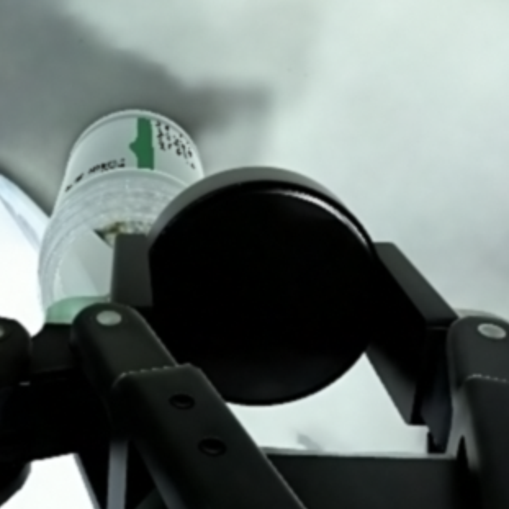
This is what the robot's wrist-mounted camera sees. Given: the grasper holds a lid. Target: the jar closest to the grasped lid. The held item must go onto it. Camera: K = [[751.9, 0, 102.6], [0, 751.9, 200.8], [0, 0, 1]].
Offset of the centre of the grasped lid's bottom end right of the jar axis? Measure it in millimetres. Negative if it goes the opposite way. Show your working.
Leading end at x=252, y=276, jar at x=131, y=296
Gap along the axis ≈ 6.5 mm
Pushed straight on, it lands at x=248, y=264
Its miss has a component of 119.9 px right
Scale that way ≈ 4.36 px/mm
Offset = 119.9 / 4.36 = 27.5 mm
Answer: 27.5
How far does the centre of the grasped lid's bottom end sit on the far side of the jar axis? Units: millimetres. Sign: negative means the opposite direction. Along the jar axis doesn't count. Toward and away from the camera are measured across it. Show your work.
Leading end at x=252, y=276, jar at x=131, y=296
Gap along the axis ≈ 6.5 mm
Pushed straight on, it lands at x=248, y=264
Its miss has a component of 15.3 px towards the camera
Scale that way ≈ 3.97 px/mm
Offset = 15.3 / 3.97 = 3.9 mm
Answer: -3.9
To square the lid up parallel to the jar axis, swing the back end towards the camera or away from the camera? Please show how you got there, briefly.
If it were straight, the lid would be seen about 25° from end-on
It's seen about 23° from end-on
Its back end leans 25 - 23 = 2° towards the camera, so its leading end points away from the camera
Answer: Away
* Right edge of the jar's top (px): x=224, y=283
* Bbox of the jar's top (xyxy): [40, 209, 224, 377]
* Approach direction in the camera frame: [0.05, -0.32, 0.95]
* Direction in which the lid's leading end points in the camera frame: [0.05, -0.27, 0.96]
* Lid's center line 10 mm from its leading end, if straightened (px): x=259, y=296
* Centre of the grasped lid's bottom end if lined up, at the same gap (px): x=131, y=309
